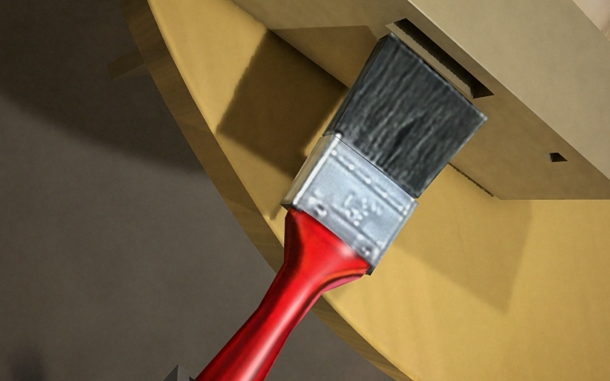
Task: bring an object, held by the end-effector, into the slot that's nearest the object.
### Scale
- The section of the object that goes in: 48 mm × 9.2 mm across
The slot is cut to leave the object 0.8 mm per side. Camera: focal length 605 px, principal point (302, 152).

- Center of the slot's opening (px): (441, 61)
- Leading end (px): (434, 78)
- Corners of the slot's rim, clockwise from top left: (385, 25), (406, 17), (495, 94), (472, 98)
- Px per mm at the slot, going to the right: 2.8
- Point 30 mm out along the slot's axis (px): (416, 133)
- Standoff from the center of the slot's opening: 7.0 mm
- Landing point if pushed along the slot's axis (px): (440, 61)

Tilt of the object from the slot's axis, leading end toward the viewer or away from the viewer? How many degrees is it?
Toward, 1°

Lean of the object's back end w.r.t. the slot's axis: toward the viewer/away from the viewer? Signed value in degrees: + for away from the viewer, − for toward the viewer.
+1

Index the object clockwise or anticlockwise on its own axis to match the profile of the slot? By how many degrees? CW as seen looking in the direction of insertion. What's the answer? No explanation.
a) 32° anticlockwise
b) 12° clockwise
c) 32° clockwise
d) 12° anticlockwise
b

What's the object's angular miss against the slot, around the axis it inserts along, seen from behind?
12 degrees counterclockwise
